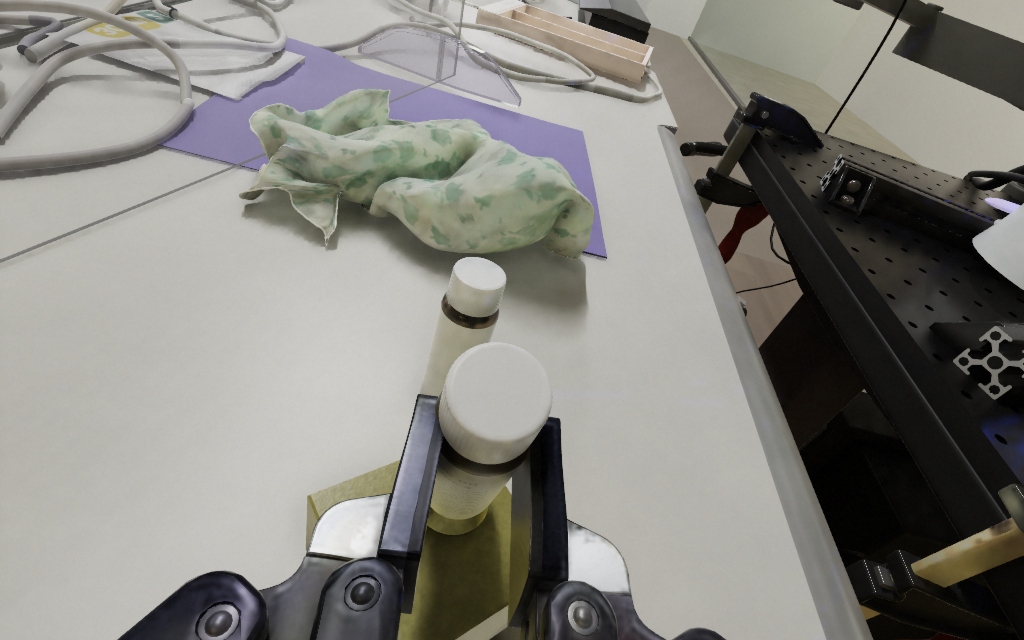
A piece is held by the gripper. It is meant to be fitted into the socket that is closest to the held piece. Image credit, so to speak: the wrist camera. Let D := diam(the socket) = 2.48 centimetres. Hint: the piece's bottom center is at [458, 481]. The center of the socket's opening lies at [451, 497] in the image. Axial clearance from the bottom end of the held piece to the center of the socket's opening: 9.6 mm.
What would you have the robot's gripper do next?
Swing the piece's rear end 19° away from the viewer, pivoting on its bottom. Move the piece 0.5 mm toward the viewer. Then slide it straight in.
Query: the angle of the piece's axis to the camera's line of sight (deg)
14°
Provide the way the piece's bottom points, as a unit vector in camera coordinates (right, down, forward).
[-0.19, 0.49, 0.85]
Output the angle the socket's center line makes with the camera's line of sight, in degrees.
31°
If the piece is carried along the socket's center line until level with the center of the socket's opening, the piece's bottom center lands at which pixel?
[452, 496]
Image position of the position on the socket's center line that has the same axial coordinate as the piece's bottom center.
[457, 482]
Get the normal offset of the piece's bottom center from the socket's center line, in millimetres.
0.6 mm
